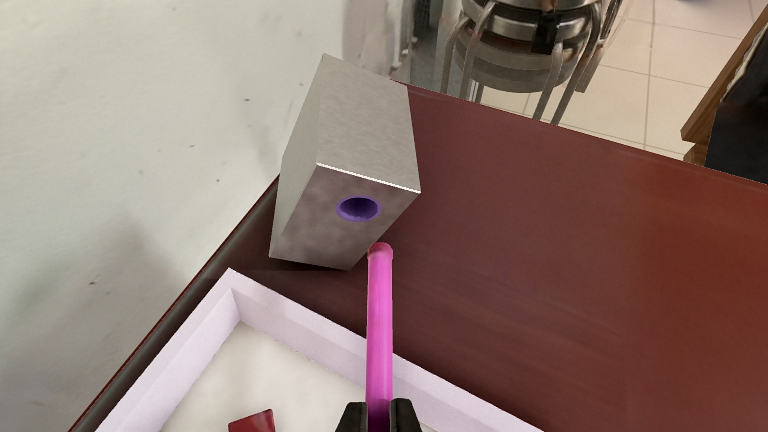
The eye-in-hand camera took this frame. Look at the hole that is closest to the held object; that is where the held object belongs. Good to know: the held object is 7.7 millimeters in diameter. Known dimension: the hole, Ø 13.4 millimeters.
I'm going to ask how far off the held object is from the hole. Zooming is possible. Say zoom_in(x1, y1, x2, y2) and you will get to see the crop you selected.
zoom_in(270, 130, 460, 320)
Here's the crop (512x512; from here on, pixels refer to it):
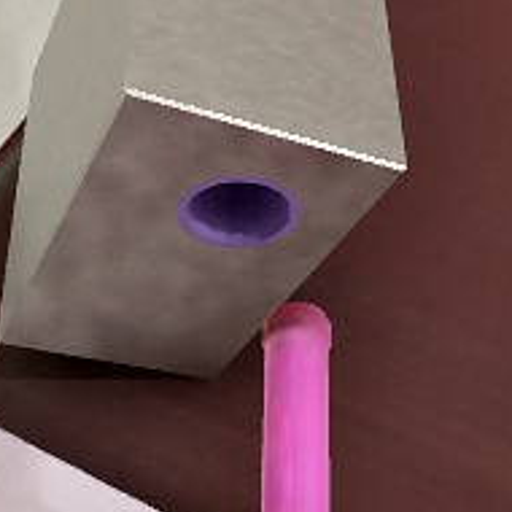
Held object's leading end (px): [297, 313]
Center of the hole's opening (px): [238, 213]
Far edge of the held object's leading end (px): [296, 327]
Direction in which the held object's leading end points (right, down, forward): [0.00, -0.87, 0.49]
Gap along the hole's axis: 16 mm
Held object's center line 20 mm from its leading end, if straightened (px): [305, 477]
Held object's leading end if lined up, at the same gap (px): [240, 325]
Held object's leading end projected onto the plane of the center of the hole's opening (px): [291, 200]
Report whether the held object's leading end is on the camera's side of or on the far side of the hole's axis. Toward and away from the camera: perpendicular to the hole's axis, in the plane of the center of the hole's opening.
Camera's side
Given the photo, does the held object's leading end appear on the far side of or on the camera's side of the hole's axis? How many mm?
Camera's side, 2 mm
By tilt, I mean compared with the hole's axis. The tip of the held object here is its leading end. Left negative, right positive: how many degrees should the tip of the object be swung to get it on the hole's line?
-3°
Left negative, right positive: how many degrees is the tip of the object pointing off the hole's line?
3°
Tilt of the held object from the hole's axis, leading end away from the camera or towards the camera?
Towards
